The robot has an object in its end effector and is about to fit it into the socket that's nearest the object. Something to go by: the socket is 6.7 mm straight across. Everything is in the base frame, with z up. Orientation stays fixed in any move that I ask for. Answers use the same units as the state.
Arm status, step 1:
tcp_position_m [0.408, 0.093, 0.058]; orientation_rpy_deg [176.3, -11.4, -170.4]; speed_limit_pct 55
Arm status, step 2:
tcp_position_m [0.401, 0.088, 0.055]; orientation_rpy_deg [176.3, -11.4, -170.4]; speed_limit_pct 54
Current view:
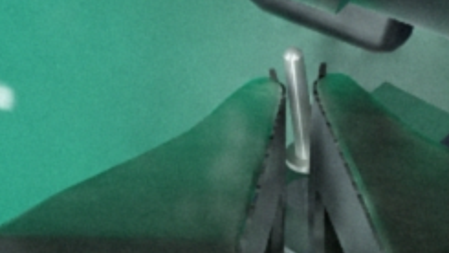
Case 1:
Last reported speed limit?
54%
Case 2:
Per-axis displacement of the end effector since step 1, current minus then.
[-0.007, -0.005, -0.003]
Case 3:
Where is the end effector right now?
[0.401, 0.088, 0.055]
